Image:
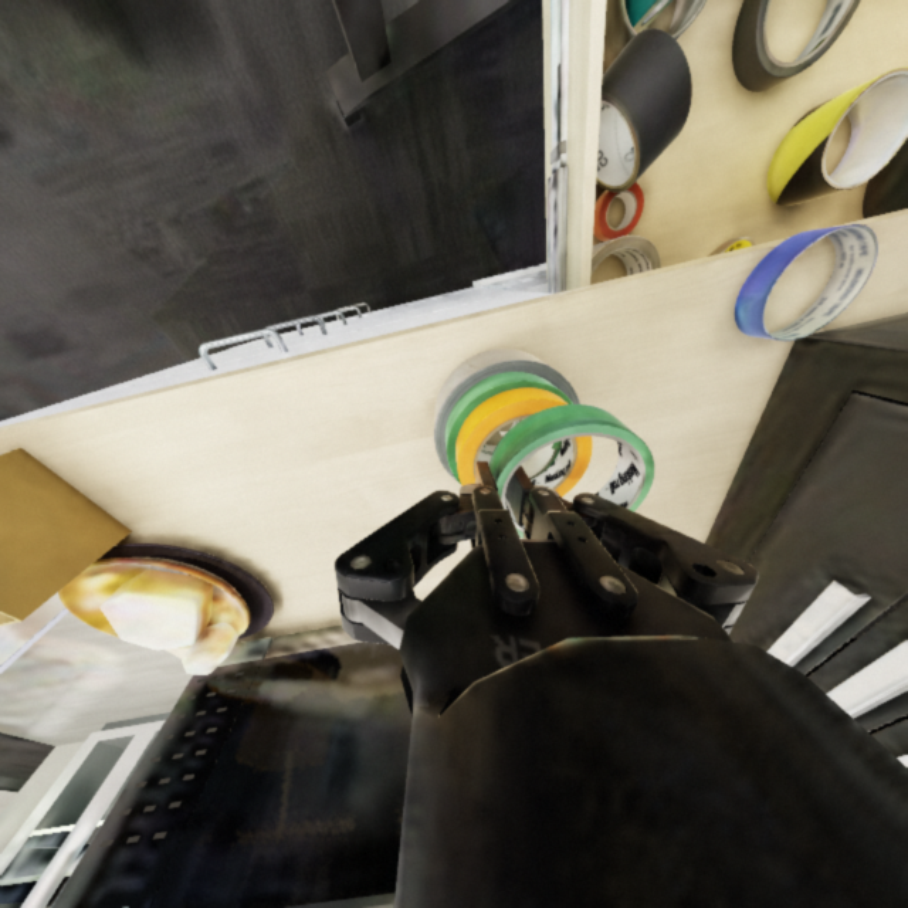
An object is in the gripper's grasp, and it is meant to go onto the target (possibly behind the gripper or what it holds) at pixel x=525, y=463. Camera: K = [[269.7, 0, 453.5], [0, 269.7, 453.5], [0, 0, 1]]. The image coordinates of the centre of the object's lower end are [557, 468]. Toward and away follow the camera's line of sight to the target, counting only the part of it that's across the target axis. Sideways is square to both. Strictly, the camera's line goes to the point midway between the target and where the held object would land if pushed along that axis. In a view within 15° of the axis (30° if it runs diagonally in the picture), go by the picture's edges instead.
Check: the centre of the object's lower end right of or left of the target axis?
right
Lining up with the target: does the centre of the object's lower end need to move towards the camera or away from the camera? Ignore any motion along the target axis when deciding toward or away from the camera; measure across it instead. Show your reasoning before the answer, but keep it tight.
Leading end at [557, 468], target at [525, 463]
Gap along the axis ≈ 29.0 mm
Pushed straight on, it lands at [542, 446]
Its miss has a component of 6.9 px towards the camera
Scale that way ≈ 1.04 px/mm
Offset = 6.9 / 1.04 = 6.6 mm
So: away
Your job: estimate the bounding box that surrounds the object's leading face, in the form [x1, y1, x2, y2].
[488, 403, 630, 517]
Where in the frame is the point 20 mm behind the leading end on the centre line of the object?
[568, 488]
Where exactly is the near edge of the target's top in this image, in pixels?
[492, 411]
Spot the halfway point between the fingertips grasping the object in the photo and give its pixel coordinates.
[497, 476]
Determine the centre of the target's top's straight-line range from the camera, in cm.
21.8 cm
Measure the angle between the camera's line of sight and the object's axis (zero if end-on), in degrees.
41°
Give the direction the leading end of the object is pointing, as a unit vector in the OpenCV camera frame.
[-0.01, -0.55, 0.84]
